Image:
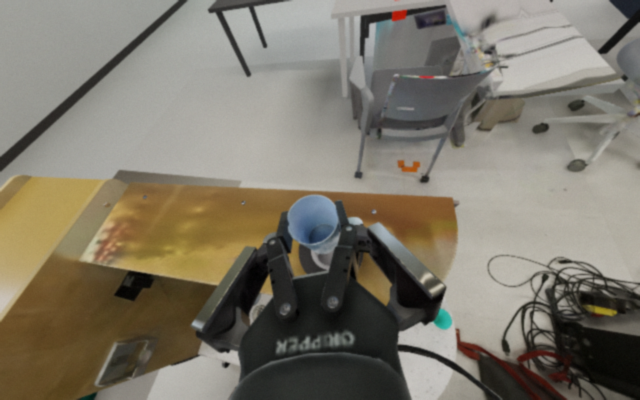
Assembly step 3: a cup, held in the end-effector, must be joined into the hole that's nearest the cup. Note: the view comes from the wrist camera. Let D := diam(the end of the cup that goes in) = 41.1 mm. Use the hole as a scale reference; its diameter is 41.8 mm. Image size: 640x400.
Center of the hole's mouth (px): [330, 249]
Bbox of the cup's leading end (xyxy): [308, 223, 339, 254]
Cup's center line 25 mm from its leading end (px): [319, 231]
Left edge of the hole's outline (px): [314, 249]
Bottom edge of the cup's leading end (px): [323, 254]
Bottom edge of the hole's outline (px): [330, 265]
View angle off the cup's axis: 19°
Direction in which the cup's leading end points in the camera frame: [0.18, 0.46, 0.87]
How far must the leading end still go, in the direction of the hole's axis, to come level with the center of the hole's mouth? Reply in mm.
Can't tell exactly from nearly end-on: roughly 21 to 47 mm. A side view would settle it.
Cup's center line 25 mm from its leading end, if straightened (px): [320, 232]
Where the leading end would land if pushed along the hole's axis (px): [326, 244]
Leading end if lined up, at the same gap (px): [327, 243]
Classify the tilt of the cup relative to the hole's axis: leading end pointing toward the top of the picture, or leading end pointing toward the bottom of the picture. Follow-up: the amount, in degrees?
1° down
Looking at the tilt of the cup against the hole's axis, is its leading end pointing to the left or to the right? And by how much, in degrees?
1° right
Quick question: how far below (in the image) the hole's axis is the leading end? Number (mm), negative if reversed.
-6.8
